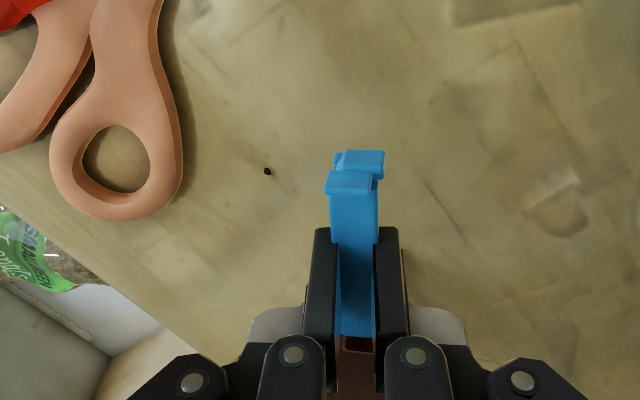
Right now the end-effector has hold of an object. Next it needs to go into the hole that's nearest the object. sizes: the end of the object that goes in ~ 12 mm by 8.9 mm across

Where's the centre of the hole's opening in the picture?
(365, 339)
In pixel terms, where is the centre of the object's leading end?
(359, 326)
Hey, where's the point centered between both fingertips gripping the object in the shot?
(357, 253)
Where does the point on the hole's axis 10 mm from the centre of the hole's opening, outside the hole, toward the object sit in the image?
(370, 318)
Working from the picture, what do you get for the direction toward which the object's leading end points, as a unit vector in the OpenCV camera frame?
[0.07, 0.81, 0.58]
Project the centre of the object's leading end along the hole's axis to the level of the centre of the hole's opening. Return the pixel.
(355, 343)
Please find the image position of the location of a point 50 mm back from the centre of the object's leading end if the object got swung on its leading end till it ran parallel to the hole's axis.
(393, 191)
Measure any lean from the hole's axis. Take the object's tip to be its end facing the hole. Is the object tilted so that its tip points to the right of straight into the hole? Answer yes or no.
yes
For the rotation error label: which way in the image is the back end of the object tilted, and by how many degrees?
Left, 11°
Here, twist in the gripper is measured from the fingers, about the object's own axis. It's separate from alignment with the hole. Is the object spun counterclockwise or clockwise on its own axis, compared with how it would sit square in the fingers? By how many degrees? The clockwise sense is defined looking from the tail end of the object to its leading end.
Clockwise, 5°
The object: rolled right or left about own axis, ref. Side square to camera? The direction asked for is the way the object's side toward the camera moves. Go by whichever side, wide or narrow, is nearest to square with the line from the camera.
Left
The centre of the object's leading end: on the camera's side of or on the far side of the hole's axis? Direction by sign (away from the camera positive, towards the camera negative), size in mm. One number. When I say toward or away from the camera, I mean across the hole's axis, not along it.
-2.5
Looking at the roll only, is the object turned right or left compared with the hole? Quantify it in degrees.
Left, 6°
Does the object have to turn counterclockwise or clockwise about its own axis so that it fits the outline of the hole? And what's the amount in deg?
Counterclockwise, 6°
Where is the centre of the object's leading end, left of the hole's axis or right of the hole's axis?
Left
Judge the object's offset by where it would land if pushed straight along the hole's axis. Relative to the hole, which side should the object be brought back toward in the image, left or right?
Right
